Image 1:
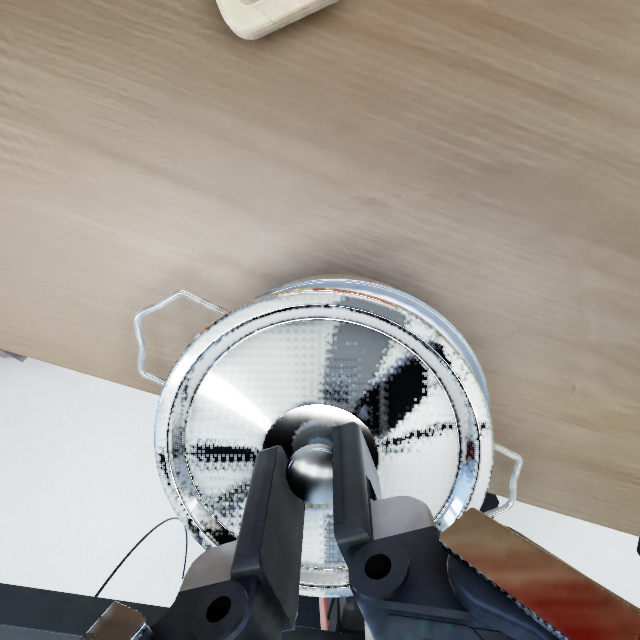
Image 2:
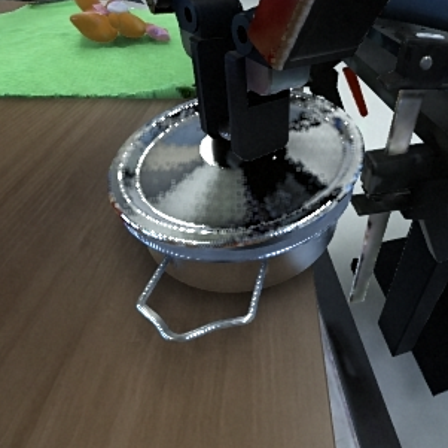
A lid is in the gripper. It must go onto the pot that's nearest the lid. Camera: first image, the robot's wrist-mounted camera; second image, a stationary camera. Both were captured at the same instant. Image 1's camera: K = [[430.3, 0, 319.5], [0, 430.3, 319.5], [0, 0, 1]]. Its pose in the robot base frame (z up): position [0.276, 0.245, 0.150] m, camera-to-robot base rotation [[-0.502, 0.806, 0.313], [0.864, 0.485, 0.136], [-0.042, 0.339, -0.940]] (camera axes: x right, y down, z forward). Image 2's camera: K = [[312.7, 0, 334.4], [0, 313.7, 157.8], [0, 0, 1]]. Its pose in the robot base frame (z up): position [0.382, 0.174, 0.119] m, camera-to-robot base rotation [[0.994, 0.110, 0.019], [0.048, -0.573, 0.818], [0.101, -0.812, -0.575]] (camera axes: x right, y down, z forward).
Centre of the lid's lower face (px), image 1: (320, 450)
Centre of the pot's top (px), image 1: (334, 427)
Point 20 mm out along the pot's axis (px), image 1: (333, 468)
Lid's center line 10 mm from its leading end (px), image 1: (318, 470)
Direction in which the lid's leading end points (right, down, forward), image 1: [0.06, -0.23, 0.97]
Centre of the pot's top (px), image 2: (245, 167)
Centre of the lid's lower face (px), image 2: (246, 150)
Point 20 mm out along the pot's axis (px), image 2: (242, 129)
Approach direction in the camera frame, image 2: [-0.10, 0.81, 0.57]
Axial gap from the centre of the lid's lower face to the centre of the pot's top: 12.2 mm
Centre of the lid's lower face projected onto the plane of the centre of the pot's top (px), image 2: (248, 172)
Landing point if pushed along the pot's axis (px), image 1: (321, 427)
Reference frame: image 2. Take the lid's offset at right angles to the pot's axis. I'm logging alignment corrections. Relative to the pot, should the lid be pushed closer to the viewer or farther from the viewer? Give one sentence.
It should be pushed farther from the viewer.
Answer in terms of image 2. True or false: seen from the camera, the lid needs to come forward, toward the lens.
False
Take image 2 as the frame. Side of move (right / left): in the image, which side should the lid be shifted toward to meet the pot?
Left
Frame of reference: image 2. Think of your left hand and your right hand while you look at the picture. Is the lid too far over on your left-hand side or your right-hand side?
It's too far over on the right-hand side.
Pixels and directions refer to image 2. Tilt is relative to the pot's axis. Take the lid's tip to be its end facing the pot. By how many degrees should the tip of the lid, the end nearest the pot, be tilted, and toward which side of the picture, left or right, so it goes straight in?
6° to the left
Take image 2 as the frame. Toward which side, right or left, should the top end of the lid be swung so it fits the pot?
right
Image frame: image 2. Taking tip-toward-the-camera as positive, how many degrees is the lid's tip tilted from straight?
-3 degrees
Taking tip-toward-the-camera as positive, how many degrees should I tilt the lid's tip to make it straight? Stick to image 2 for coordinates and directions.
3 degrees
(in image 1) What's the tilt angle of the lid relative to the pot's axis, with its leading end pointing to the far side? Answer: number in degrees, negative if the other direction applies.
6
